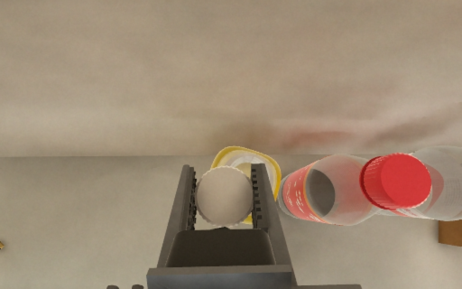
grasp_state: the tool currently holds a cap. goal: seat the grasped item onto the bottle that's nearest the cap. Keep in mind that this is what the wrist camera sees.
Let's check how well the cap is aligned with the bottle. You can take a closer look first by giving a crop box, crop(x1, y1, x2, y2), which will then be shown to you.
crop(140, 110, 310, 280)
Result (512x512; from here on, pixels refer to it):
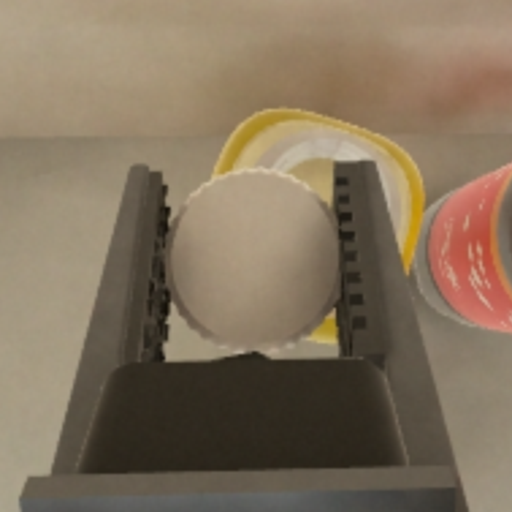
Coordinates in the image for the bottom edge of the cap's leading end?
(255, 356)
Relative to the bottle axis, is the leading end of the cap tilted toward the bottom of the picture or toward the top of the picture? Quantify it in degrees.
Down, 5 deg
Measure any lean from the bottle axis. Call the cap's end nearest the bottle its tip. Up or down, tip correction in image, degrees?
Up 5°
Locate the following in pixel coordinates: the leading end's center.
(255, 267)
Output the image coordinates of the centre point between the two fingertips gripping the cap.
(254, 212)
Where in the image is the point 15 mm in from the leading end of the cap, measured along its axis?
(254, 256)
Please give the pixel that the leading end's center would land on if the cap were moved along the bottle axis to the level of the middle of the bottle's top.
(255, 268)
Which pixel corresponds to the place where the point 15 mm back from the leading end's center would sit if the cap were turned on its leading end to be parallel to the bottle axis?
(255, 264)
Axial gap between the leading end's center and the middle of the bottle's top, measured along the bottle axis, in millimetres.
Hard to tell from nearly end-on: roughly 0 to 17 mm. A look from the side would help.
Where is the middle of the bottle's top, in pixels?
(326, 201)
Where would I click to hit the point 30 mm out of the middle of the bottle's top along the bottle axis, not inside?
(342, 181)
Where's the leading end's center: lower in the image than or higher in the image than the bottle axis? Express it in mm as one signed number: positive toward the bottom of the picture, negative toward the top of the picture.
12.9
